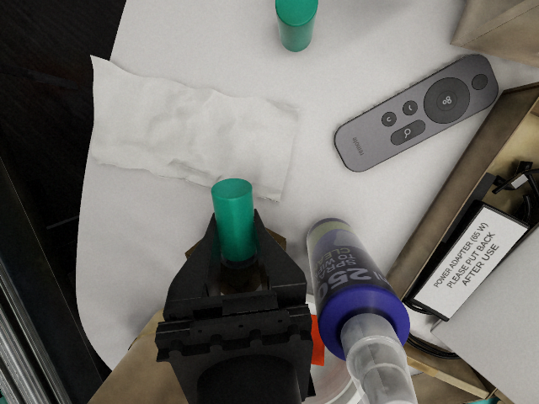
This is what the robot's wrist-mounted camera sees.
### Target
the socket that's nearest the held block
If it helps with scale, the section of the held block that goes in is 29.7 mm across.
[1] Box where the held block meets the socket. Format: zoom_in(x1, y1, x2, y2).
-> zoom_in(180, 170, 290, 280)
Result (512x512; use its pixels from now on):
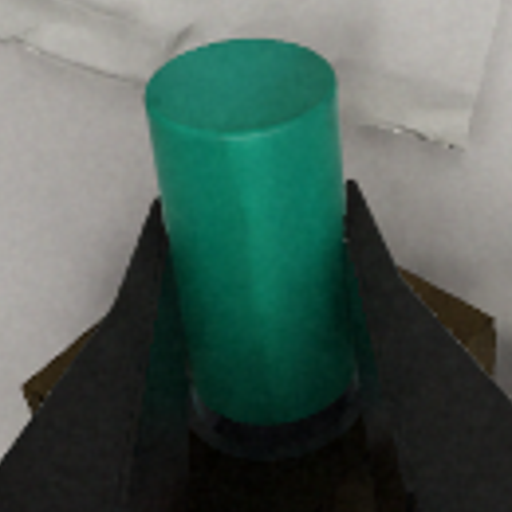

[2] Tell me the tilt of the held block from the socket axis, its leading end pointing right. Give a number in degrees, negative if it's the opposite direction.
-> -1

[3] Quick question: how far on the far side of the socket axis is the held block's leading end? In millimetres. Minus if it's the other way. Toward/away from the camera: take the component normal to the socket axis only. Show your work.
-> Leading end at (274, 366), socket at (275, 377)
Gap along the axis ≈ 3.7 mm
Pushed straight in, it lands at (276, 379)
Its miss has a component of 1.7 px towards the camera
Scale that way ≈ 4.36 px/mm
Offset = 1.7 / 4.36 = 0.4 mm
Answer: -0.4

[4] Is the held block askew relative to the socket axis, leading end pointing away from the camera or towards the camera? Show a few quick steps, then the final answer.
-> If it were straight, the held block would be seen about 39° from end-on
It's seen about 47° from end-on
Its tail end leans 47 - 39 = 8° away from the camera, so its leading end points towards the camera
Answer: towards

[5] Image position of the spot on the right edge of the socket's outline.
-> (358, 363)

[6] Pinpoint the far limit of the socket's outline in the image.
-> (265, 315)

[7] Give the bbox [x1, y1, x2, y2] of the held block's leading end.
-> [191, 312, 356, 427]

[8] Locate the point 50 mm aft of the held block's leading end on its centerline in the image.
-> (245, 135)

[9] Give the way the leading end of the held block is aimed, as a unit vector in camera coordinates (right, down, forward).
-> [0.03, 0.83, 0.56]
